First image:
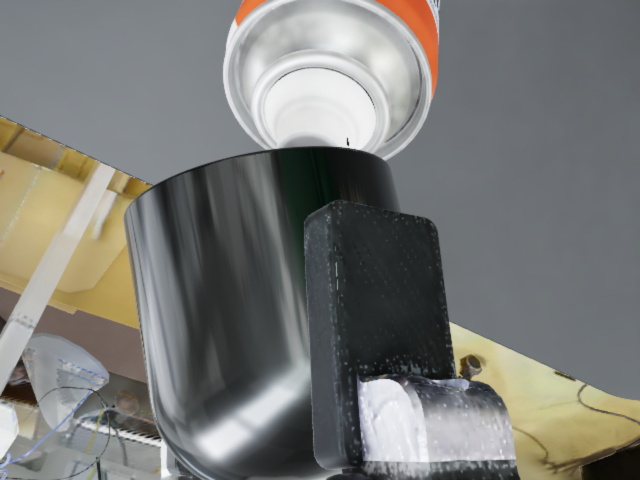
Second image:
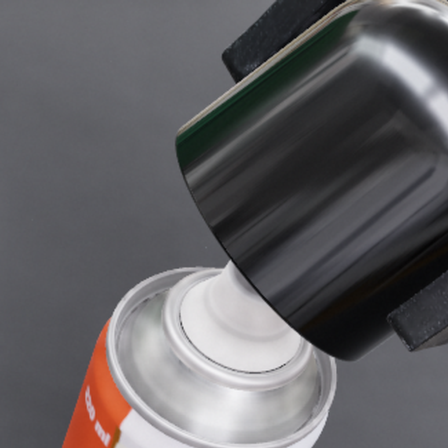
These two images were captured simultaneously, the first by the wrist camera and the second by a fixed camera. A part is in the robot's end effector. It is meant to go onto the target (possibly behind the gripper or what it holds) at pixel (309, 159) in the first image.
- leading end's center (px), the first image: (261, 203)
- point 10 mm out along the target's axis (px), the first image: (302, 191)
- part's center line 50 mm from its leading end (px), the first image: (312, 464)
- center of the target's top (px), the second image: (264, 275)
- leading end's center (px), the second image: (276, 243)
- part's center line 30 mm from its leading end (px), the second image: (406, 146)
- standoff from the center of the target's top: 15 mm
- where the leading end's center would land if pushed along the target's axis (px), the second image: (251, 297)
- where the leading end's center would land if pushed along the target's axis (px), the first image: (275, 154)

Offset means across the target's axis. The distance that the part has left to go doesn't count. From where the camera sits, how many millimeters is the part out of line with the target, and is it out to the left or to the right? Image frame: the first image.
7 mm, to the left

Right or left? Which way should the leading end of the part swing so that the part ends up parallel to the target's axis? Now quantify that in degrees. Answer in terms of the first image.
right, 25 degrees

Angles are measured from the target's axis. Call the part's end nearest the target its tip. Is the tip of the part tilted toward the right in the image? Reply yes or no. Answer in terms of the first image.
no

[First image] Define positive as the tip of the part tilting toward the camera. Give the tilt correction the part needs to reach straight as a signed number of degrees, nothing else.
-24

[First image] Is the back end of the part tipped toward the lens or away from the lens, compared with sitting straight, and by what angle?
Away from the lens, 24°
